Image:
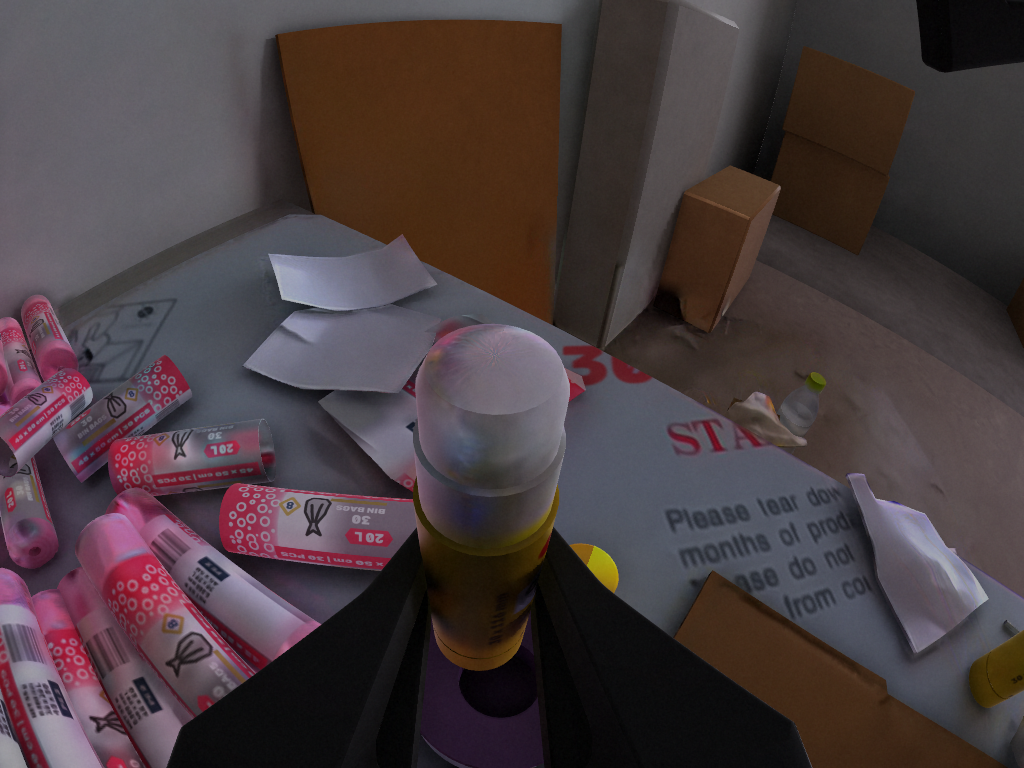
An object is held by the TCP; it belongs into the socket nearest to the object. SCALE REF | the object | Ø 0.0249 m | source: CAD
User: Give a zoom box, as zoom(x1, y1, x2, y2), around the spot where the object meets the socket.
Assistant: zoom(290, 368, 690, 768)
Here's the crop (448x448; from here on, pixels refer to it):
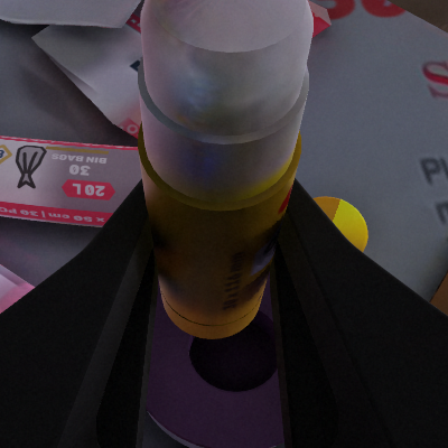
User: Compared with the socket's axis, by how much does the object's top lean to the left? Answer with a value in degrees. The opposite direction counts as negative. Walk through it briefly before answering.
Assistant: Bottom at [211, 293]
50 mm back along its center line: [216, 195]
If it were straight, that would be at [219, 199]
The difference has a component of 3.7 px to the left
At about 5.77 px/mm, that's 3.7 / 5.77 = 0.6 mm
Its top leans asin(0.6 / 50) = 1° that way, so its bottom points to the right
=> 1
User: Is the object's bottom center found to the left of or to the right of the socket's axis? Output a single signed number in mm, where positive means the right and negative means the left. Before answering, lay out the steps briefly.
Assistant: Bottom at [211, 293], socket at [235, 347]
Gap along the axis ≈ 24.7 mm
Pushed straight in, it lands at [209, 320]
Its miss has a component of 30.7 px to the left
Scale that way ≈ 3.55 px/mm
Offset = 30.7 / 3.55 = 8.6 mm
=> -8.6
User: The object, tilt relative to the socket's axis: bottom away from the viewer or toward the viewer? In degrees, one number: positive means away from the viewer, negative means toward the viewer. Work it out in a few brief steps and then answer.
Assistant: Bottom at [211, 293]
50 mm back along its center line: [216, 195]
If it were straight, that would be at [219, 199]
The difference has a component of 3.4 px away from the viewer
At about 4.97 px/mm, that's 3.4 / 4.97 = 0.7 mm
Its top leans asin(0.7 / 50) = 1° that way, so its bottom points toward the viewer
=> -1
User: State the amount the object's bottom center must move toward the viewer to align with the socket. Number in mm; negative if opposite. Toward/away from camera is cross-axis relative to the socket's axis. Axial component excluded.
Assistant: 6.8
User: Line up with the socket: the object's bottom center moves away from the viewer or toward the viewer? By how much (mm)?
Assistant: toward, 6.8 mm
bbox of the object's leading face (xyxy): [161, 249, 261, 340]
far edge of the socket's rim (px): [242, 304]
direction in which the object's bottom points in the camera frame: [-0.07, 0.74, 0.67]
